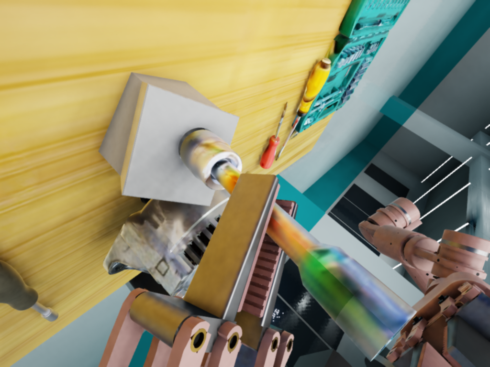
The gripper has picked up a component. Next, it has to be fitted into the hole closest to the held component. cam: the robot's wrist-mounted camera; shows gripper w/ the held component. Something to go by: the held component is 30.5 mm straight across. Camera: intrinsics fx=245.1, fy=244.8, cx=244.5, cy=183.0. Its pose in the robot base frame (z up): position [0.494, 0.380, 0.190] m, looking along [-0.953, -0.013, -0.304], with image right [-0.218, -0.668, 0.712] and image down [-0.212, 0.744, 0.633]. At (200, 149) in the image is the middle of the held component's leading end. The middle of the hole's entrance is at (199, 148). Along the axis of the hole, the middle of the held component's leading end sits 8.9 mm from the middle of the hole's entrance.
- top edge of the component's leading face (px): (199, 129)
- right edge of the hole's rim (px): (219, 146)
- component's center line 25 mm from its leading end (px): (215, 164)
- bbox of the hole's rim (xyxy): [178, 127, 219, 168]
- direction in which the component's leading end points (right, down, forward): [-0.53, -0.47, 0.71]
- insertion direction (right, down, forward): [-0.44, -0.38, 0.82]
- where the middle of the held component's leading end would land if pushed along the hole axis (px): (196, 146)
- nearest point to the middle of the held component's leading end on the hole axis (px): (203, 151)
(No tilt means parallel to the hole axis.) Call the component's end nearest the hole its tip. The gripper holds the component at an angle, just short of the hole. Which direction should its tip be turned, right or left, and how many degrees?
Right, 6 degrees
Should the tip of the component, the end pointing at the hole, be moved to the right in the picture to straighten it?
Yes
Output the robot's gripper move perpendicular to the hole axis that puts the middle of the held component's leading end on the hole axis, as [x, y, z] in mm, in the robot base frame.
[-2.1, -0.3, 1.6]
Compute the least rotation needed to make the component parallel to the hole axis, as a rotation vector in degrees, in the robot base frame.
[0, 10, 0]
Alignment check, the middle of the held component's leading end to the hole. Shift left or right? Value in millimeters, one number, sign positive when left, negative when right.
-2
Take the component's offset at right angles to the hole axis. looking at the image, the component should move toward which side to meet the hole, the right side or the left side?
the right side
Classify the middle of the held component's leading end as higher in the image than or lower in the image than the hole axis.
higher
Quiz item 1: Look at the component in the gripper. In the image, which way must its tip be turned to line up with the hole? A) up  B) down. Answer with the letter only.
B
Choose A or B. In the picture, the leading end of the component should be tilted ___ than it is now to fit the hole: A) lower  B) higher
A
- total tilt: 10°
